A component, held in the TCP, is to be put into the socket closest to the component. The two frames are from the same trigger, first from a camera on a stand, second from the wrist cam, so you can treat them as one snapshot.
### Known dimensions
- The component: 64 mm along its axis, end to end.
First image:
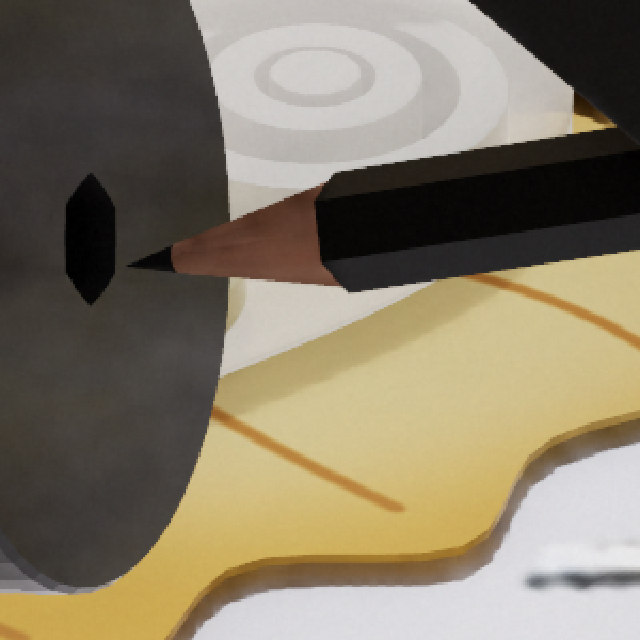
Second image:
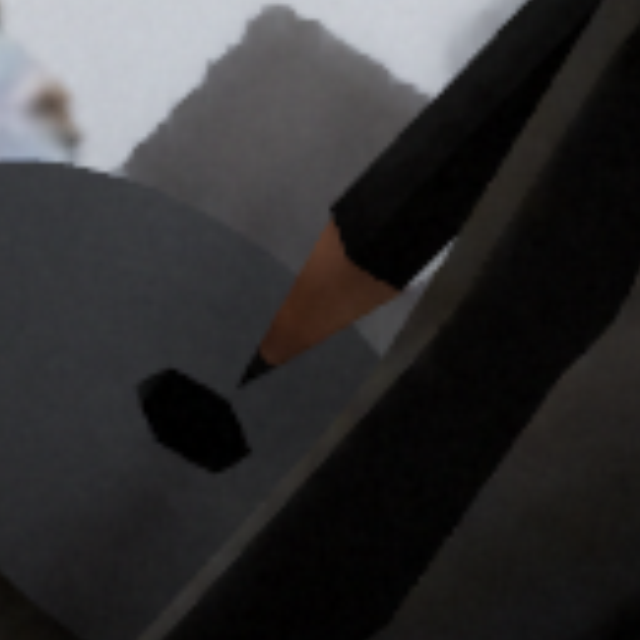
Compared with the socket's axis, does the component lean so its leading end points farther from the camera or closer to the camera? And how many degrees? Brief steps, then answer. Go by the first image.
If it were straight, the component would be seen about 65° from end-on
It's seen about 62° from end-on
Its back end leans 65 - 62 = 3° closer to the camera, so its leading end points farther from the camera
Answer: Farther, 3 deg
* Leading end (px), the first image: (124, 266)
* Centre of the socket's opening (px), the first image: (90, 239)
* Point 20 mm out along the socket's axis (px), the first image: (371, 238)
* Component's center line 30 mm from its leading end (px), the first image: (537, 202)
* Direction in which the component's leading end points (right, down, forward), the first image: [-0.90, 0.13, 0.43]
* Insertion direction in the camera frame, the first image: [-0.93, -0.01, 0.37]
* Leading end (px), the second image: (236, 389)
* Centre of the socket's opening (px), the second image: (193, 419)
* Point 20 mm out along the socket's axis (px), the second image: (382, 205)
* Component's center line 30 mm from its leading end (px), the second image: (519, 99)
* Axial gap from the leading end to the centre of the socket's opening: 2.7 mm
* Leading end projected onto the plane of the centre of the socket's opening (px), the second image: (212, 416)
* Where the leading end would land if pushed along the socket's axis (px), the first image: (87, 266)
